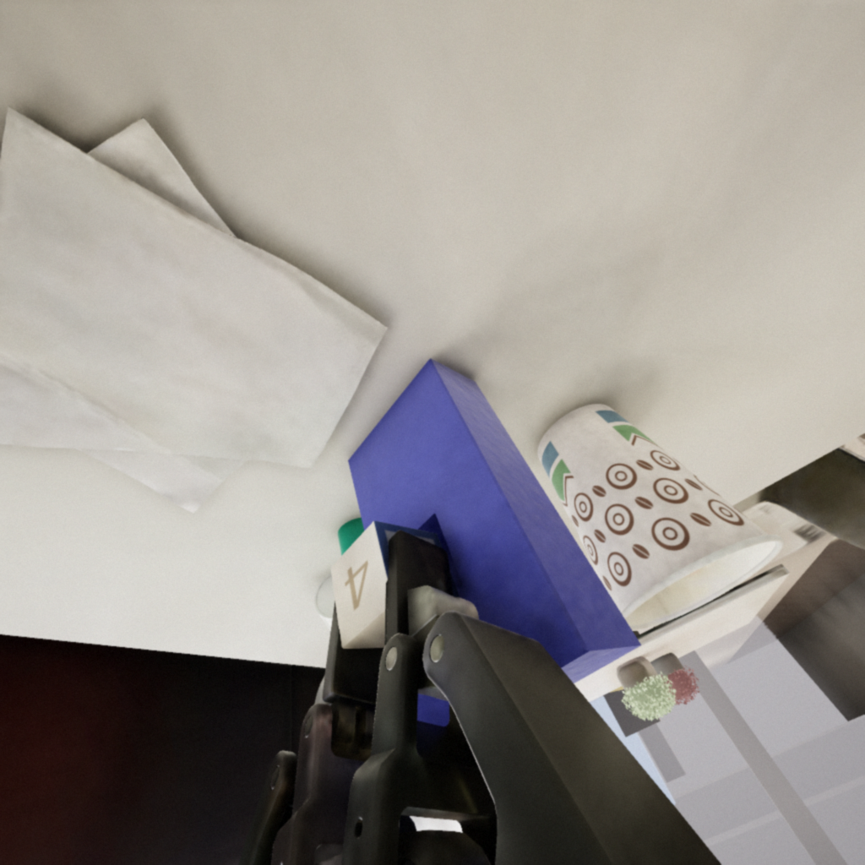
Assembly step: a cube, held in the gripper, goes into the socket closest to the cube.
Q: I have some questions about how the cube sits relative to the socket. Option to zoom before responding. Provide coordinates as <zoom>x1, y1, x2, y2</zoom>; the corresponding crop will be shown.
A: <zoom>340, 400, 660, 720</zoom>
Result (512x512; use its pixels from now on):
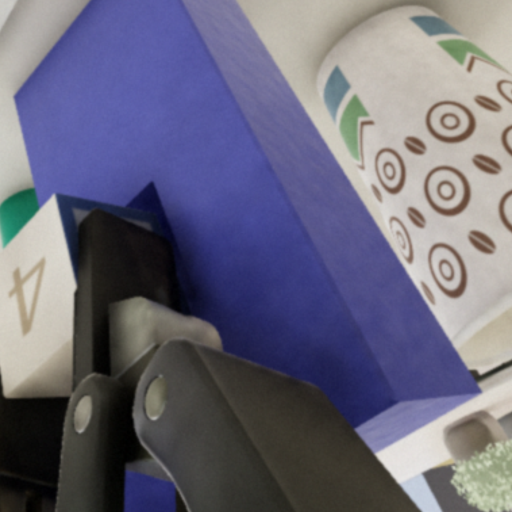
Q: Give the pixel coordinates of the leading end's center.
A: (136, 302)
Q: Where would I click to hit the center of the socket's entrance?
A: (133, 270)
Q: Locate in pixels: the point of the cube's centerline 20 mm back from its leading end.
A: (68, 296)
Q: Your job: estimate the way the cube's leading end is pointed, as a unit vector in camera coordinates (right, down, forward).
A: [0.74, 0.30, 0.60]
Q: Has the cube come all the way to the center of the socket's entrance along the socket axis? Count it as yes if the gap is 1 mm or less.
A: Yes
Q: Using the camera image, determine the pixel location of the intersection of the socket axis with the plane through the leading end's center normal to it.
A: (130, 270)
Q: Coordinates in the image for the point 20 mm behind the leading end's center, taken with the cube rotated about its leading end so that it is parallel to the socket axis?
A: (68, 298)
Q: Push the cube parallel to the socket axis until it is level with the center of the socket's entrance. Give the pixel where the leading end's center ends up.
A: (139, 302)
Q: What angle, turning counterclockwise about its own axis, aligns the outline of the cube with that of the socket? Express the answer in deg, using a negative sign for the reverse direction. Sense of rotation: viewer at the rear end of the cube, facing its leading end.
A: -1
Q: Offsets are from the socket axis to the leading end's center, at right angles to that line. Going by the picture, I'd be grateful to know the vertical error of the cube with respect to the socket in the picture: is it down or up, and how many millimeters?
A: Down, 7 mm
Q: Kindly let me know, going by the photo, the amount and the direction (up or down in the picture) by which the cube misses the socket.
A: Down, 7 mm
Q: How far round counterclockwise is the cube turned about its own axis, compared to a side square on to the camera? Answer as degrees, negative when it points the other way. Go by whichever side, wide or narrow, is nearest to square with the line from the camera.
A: 33
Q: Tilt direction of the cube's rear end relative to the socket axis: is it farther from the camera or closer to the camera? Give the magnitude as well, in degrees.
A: 1° farther
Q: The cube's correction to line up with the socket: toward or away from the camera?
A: Away
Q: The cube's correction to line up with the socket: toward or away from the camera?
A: Away
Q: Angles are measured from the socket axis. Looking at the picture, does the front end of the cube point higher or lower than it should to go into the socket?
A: lower
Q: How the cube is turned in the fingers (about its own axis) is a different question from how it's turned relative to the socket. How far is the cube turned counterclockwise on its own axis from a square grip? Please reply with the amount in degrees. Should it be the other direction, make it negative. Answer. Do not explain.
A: 0
